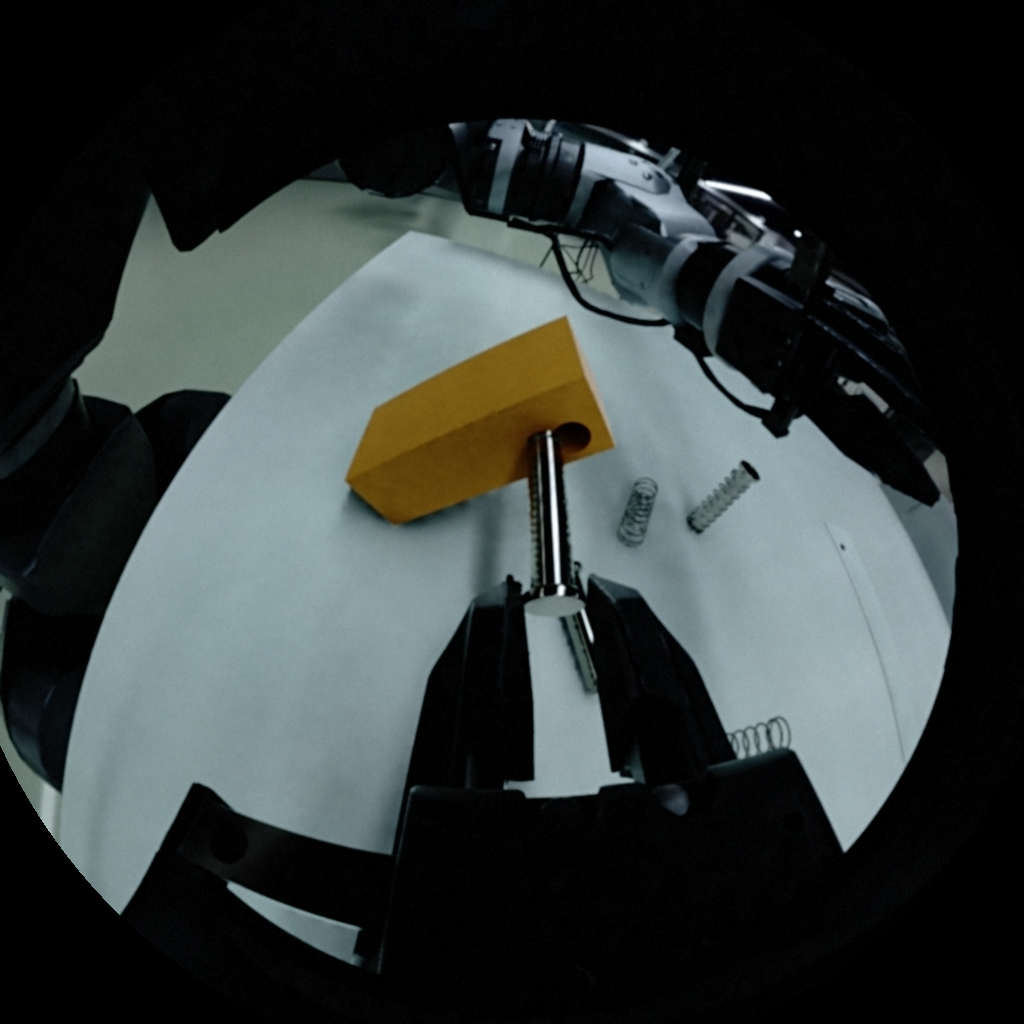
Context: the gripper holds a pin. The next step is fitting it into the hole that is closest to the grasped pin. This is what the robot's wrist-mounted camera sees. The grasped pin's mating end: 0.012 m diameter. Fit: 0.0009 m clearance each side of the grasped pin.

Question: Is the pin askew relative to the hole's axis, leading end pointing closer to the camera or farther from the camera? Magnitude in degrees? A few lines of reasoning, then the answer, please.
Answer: If it were straight, the pin would be seen about 40° from end-on
It's seen about 46° from end-on
Its back end leans 46 - 40 = 6° farther from the camera, so its leading end points closer to the camera
Final answer: Closer, 6 deg
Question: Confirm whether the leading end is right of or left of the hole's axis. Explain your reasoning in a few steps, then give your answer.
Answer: Leading end at [544, 442], hole at [571, 438]
Gap along the axis ≈ 0.8 mm
Pushed straight in, it lands at [543, 440]
Its miss has a component of 27.4 px left
Scale that way ≈ 2.92 px/mm
Offset = 27.4 / 2.92 = 9.4 mm
Final answer: Left
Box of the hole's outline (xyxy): [551, 422, 591, 453]
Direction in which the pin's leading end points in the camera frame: [0.00, -0.83, 0.55]
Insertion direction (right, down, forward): [0.00, -0.77, 0.64]
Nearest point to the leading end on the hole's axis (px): [571, 439]
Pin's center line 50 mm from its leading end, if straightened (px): [553, 569]
